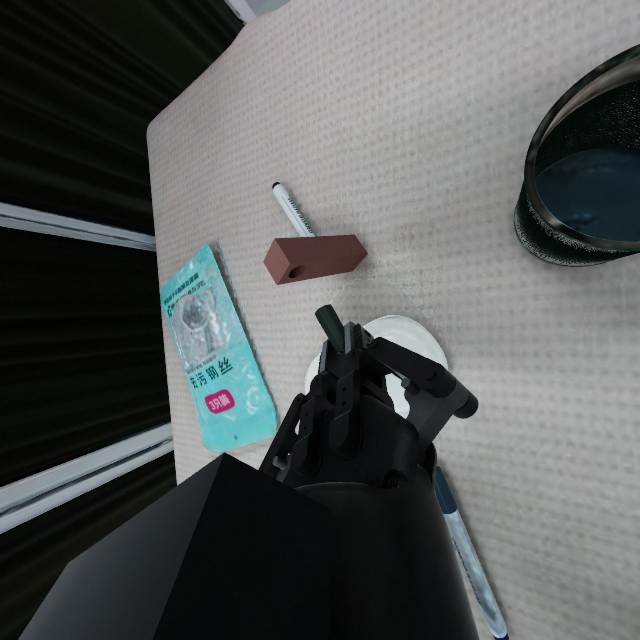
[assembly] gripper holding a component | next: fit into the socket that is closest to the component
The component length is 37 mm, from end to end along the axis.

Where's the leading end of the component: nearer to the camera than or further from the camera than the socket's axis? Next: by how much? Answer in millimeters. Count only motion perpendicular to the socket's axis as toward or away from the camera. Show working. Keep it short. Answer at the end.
Leading end at x=323, y=310, socket at x=297, y=271
Gap along the axis ≈ 40.4 mm
Pushed straight in, it lands at x=298, y=270
Its miss has a component of 0.3 px nearer to the camera
Scale that way ≈ 0.54 px/mm
Offset = 0.3 / 0.54 = 0.6 mm
=> Nearer, 0.6 mm

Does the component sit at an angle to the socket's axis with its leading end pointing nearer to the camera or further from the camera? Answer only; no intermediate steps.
Further

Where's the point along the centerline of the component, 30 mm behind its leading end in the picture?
x=341, y=341

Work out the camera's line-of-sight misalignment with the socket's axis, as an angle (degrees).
64°

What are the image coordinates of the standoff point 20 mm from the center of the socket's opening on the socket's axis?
x=309, y=290

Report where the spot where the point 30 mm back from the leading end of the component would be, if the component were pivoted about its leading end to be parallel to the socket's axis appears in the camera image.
x=343, y=341
